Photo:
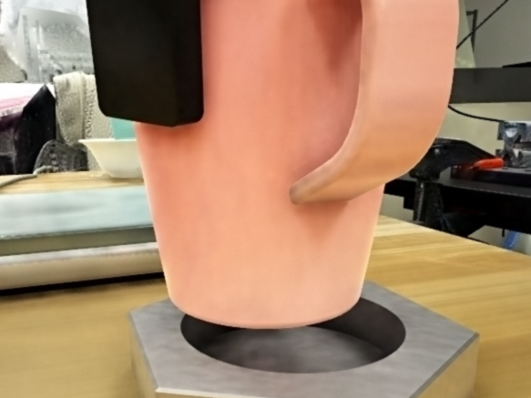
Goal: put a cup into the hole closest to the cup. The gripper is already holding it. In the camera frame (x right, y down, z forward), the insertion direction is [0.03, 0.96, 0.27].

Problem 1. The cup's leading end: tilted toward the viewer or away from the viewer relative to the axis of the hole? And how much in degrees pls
Away, 0.3°
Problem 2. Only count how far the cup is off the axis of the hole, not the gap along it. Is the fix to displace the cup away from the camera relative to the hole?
No
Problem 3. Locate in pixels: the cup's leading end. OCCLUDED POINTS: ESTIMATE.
(262, 294)
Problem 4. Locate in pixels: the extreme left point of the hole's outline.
(182, 319)
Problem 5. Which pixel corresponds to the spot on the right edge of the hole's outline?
(402, 322)
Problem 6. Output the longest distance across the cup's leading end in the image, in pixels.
189 px
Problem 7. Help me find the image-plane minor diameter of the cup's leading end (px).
64 px
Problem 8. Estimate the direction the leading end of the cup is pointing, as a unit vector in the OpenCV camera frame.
[0.03, 0.96, 0.27]
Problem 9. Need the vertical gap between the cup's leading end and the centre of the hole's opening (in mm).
6.5 mm
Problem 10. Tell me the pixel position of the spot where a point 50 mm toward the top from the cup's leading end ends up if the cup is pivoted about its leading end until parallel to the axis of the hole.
(261, 85)
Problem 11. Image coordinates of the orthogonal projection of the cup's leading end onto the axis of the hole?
(289, 296)
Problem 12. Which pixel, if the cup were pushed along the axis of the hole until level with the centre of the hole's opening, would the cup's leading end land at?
(262, 318)
